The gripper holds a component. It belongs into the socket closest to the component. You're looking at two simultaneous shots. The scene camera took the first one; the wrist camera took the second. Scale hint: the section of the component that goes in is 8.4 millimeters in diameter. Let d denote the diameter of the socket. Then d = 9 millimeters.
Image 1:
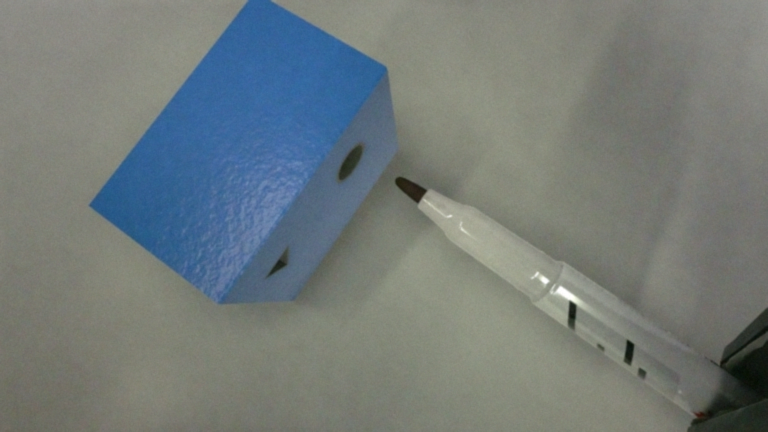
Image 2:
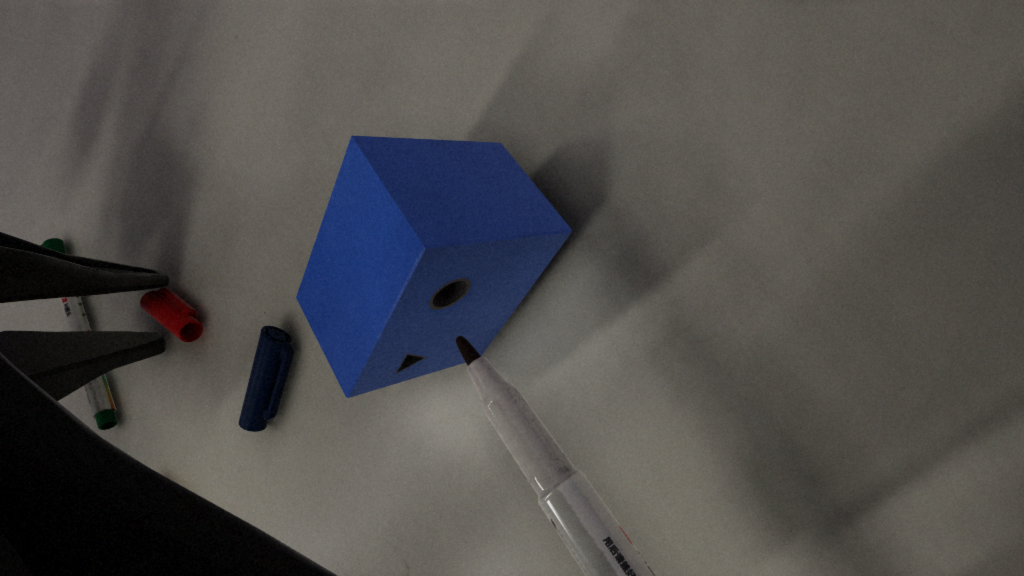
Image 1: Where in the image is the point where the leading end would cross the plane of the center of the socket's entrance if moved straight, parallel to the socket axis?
(349, 149)

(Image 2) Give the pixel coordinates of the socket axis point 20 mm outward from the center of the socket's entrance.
(496, 364)

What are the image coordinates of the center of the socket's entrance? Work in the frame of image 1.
(350, 162)

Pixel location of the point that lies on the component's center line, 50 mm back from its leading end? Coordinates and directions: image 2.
(605, 553)

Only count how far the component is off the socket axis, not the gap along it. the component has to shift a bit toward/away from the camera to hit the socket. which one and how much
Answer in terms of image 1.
away, 5.5 mm

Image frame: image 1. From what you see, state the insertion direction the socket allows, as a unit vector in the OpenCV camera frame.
[-0.83, -0.54, 0.18]

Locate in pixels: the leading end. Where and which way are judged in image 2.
(457, 337)

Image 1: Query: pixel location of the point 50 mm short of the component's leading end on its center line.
(609, 324)

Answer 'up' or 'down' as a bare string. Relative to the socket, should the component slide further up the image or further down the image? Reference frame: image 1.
down

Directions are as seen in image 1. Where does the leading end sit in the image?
(395, 178)

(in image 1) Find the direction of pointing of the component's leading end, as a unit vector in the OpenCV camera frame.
[-0.81, -0.57, 0.12]

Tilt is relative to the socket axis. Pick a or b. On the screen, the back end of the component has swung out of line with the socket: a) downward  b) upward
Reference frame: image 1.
a

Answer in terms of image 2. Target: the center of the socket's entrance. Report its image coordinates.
(450, 294)

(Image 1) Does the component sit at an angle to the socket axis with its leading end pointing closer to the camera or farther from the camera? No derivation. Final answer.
closer

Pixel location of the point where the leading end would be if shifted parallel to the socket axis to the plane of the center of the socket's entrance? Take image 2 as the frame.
(431, 294)

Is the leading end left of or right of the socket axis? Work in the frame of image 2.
left

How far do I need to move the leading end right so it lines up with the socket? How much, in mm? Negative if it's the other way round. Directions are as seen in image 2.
3.6

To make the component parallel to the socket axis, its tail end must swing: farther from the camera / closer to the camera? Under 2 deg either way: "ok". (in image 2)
closer

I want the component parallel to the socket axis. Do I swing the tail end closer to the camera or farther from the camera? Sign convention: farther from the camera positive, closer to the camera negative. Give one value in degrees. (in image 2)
-4
